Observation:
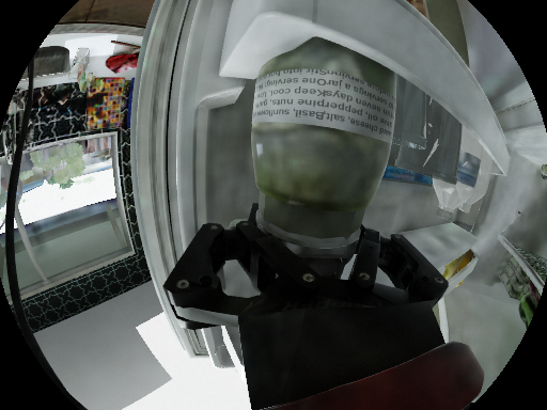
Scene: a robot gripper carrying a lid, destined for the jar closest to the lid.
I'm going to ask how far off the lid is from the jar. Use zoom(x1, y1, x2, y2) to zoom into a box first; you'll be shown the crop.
zoom(200, 160, 410, 370)
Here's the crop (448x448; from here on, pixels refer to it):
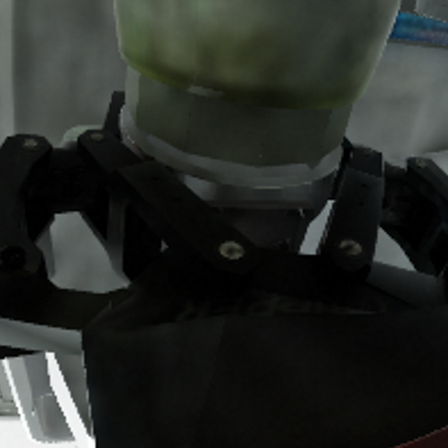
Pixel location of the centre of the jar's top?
(234, 112)
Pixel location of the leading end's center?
(233, 122)
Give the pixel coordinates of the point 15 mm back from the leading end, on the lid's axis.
(226, 161)
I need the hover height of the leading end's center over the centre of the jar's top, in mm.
6.2 mm
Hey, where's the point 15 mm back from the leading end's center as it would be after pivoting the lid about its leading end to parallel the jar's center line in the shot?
(226, 161)
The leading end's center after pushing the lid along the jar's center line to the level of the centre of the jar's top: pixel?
(236, 105)
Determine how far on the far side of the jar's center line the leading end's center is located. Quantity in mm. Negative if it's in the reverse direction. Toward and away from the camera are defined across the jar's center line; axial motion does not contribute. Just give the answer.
6.3
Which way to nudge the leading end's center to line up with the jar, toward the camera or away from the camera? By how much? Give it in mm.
toward, 6.3 mm
